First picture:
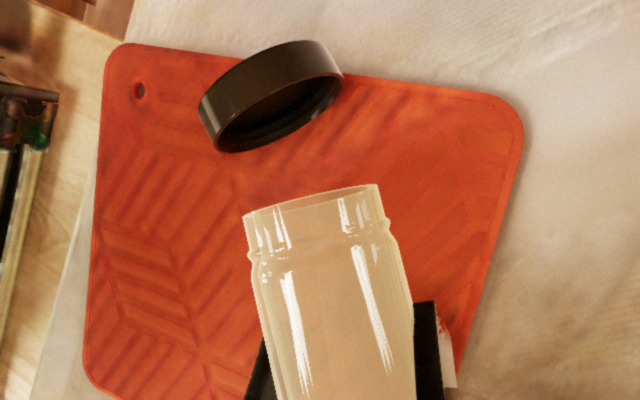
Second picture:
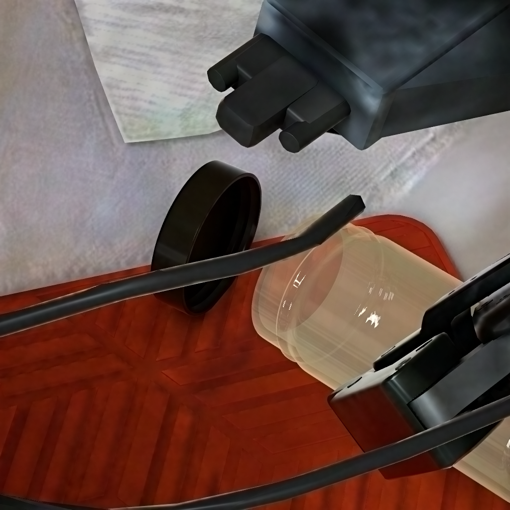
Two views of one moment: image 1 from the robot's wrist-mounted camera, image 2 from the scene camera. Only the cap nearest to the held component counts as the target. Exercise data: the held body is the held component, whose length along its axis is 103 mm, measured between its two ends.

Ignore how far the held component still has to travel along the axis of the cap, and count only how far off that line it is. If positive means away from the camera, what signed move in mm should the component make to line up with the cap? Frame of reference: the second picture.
+5.6 mm
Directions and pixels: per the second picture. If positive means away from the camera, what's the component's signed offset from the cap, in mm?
-5.6 mm
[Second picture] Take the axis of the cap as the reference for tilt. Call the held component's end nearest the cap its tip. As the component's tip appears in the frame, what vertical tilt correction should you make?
Tip tilted down
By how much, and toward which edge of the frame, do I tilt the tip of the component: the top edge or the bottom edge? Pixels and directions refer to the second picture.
7° toward the bottom edge
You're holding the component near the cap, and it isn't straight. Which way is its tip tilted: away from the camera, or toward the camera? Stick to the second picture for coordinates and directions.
away
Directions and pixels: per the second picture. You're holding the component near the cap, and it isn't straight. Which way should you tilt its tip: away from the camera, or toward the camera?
toward
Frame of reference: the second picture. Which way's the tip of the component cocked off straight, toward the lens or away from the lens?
Away
